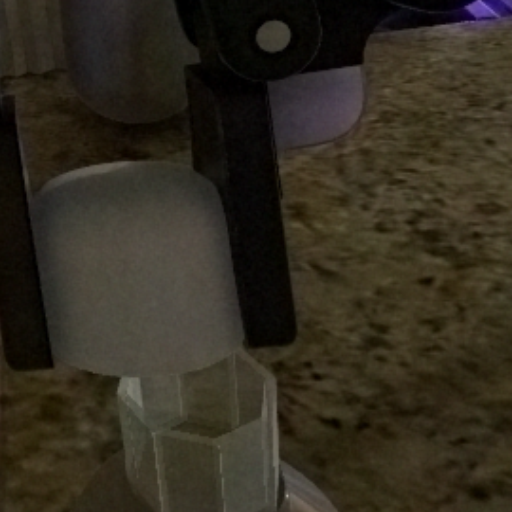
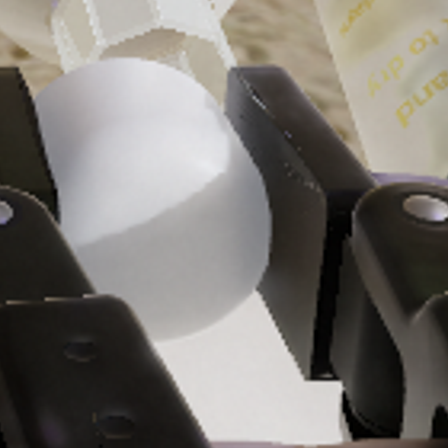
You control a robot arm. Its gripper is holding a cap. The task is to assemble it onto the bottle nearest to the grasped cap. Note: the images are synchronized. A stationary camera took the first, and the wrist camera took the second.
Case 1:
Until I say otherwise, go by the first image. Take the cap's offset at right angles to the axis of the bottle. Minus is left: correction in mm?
6.8 mm
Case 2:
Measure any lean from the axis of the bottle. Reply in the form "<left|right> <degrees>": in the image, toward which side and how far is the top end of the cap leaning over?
left 2
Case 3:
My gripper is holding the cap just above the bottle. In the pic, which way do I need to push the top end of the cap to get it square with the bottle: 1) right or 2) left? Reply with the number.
1
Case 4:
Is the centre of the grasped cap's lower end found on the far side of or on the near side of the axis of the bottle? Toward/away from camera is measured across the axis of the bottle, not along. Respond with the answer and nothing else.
near side
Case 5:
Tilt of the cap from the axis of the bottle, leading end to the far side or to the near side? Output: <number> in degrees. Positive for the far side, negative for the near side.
-15
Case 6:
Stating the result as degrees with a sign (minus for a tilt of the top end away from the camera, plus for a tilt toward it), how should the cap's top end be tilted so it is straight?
+15°
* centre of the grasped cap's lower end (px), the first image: [140, 329]
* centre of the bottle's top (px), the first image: [194, 385]
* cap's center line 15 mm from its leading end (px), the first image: [125, 232]
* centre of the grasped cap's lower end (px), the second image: [119, 163]
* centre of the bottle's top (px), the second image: [156, 89]
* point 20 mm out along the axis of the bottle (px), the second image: [189, 189]
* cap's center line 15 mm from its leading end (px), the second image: [144, 217]
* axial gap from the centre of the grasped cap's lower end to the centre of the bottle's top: 0.0129 m
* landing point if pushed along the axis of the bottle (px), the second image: [102, 100]
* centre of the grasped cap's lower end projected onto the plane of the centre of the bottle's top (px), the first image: [148, 396]
